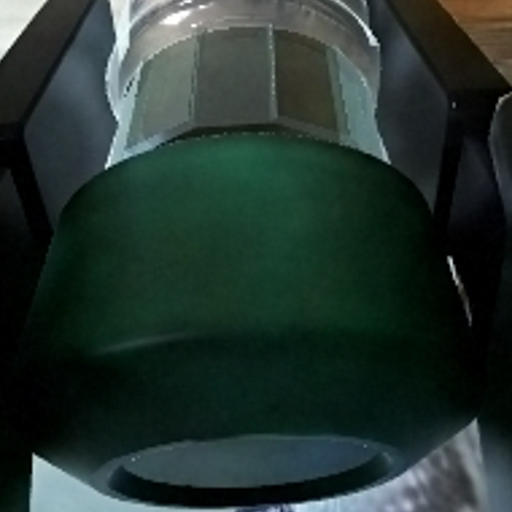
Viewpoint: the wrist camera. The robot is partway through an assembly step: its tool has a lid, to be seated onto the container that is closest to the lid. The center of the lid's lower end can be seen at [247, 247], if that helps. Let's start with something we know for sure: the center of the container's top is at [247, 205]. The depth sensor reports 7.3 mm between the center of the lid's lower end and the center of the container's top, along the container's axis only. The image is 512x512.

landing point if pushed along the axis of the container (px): [247, 188]
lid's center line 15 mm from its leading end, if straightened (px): [246, 411]
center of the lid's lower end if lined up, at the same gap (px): [247, 263]

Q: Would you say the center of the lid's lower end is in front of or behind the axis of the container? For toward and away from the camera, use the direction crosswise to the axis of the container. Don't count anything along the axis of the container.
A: in front
